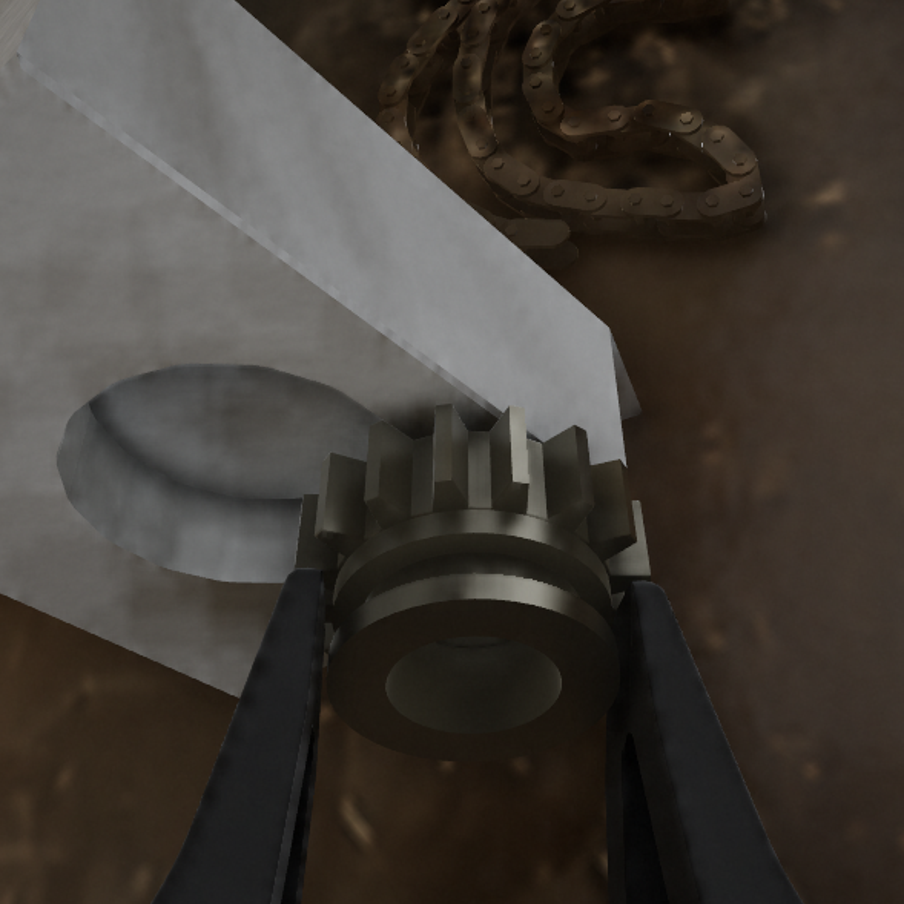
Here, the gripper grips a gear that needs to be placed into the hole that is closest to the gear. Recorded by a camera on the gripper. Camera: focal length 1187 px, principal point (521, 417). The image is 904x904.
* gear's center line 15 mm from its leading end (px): (473, 630)
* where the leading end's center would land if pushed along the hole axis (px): (471, 508)
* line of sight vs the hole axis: 52°
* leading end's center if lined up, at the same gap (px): (238, 500)
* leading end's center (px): (471, 522)
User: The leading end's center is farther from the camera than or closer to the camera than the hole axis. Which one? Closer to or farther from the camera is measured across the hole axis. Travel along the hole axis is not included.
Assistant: farther
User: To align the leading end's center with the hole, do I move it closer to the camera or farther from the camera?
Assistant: closer
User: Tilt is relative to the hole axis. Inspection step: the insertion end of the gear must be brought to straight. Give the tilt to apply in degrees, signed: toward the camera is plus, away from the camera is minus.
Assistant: 4°
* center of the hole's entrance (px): (241, 485)
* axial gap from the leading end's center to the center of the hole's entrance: 2.1 mm
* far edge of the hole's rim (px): (246, 583)
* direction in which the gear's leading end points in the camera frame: [-0.04, -0.70, 0.71]
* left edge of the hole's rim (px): (57, 474)
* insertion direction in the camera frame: [-0.04, -0.75, 0.66]
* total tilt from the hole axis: 4°
